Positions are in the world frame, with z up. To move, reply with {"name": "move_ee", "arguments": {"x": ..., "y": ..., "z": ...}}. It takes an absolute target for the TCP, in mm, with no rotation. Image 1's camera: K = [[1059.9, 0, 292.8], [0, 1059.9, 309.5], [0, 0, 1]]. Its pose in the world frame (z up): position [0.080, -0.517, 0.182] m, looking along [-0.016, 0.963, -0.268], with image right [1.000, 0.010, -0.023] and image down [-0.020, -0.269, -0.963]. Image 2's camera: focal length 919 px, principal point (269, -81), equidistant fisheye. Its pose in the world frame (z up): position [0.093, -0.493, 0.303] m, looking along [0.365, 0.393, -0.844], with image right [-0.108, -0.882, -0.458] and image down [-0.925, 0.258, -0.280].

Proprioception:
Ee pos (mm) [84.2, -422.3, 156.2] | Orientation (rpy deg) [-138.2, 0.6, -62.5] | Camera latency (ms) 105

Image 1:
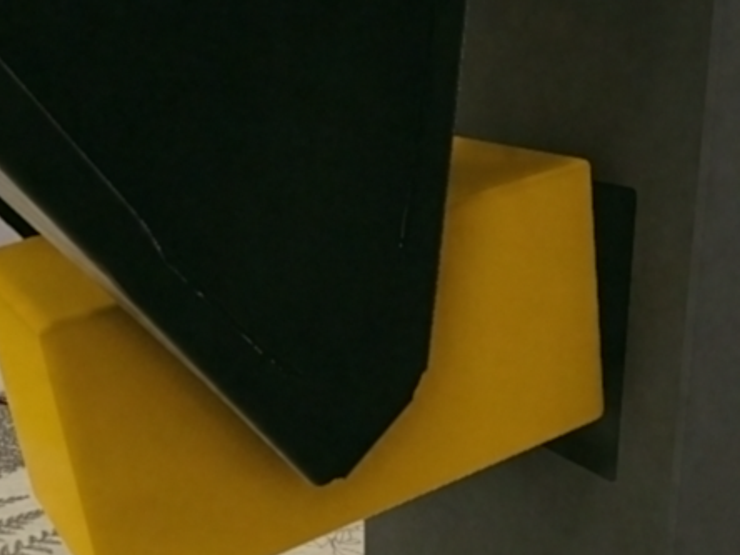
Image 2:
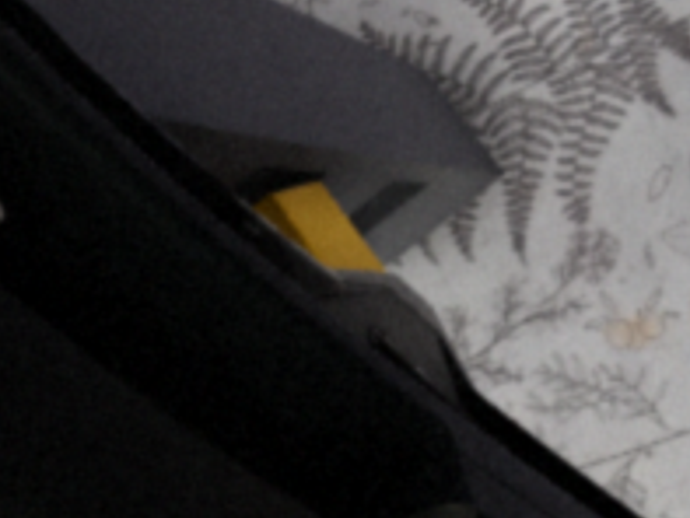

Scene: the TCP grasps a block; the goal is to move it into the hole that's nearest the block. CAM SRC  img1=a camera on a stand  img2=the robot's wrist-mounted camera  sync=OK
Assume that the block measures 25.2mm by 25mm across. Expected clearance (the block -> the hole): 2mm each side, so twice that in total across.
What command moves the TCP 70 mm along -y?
{"name": "move_ee", "arguments": {"x": 84.2, "y": -492.3, "z": 156.2}}

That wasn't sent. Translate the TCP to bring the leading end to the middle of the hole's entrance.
{"name": "move_ee", "arguments": {"x": 86.3, "y": -418.3, "z": 150.7}}
